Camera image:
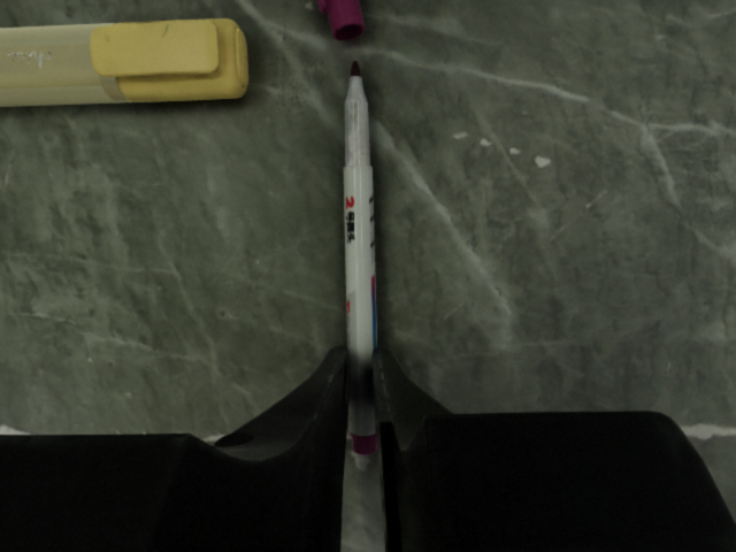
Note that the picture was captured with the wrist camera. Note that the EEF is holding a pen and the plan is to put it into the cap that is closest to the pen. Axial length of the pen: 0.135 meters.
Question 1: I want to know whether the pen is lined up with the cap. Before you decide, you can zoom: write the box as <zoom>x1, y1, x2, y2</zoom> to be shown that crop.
<zoom>250, 0, 440, 190</zoom>
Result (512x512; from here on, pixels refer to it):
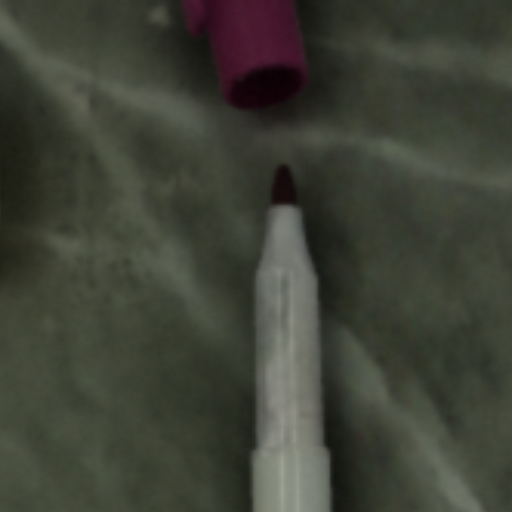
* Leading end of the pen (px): [283, 164]
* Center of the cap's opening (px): [266, 87]
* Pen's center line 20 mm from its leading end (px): [287, 330]
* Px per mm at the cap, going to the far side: 3.9

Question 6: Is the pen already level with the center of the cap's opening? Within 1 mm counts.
No
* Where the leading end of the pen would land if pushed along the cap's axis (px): [267, 95]

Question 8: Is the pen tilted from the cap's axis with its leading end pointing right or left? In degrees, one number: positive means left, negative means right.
-11

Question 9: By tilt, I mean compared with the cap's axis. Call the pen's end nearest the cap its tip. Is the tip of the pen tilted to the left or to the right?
The tip is tilted to the right.

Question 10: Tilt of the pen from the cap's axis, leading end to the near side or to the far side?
Far side

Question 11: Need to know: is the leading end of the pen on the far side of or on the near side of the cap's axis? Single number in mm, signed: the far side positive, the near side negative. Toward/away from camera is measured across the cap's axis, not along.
1.9

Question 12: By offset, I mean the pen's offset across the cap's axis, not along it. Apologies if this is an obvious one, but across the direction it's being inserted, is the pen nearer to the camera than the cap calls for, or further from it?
further
